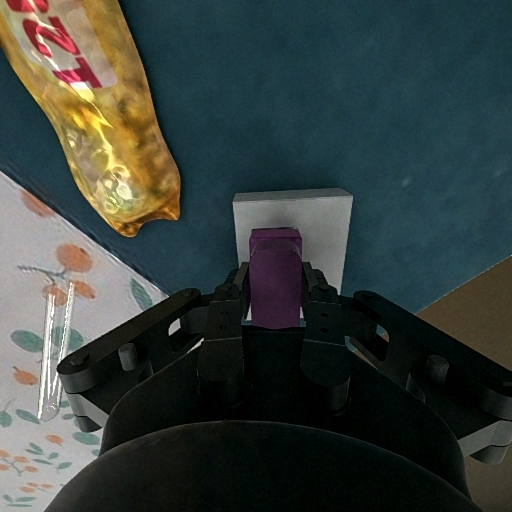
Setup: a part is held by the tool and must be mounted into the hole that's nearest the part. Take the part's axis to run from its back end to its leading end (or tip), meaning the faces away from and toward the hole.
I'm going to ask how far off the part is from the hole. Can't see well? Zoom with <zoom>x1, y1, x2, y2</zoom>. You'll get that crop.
<zoom>190, 190, 340, 340</zoom>
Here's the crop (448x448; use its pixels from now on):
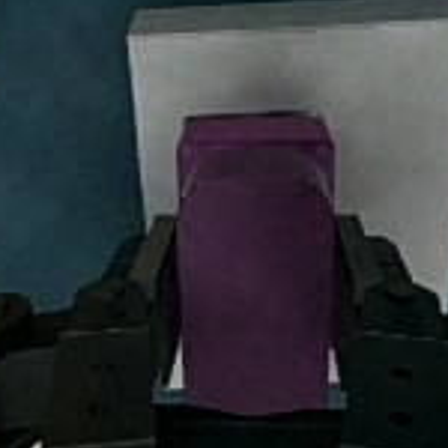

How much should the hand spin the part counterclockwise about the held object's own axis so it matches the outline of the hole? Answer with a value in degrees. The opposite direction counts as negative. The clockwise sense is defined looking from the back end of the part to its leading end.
1

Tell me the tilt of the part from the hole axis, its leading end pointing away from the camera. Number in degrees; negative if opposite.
8

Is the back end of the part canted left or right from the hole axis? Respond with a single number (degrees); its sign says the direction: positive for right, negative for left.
-4

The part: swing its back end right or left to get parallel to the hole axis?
Right

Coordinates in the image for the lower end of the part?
(255, 247)

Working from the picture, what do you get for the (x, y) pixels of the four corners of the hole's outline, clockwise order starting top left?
(180, 116), (325, 109), (318, 338), (195, 344)

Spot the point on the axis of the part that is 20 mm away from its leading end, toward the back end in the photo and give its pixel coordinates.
(255, 285)

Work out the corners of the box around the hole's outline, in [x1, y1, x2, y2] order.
[180, 109, 325, 344]

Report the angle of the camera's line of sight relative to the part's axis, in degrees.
24

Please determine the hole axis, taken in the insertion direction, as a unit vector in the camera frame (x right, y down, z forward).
[0.00, -0.45, 0.89]

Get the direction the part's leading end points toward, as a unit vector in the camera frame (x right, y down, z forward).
[0.08, -0.33, 0.94]

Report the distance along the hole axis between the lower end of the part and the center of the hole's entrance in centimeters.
0.52 cm

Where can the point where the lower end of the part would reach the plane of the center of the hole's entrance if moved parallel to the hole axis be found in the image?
(254, 236)
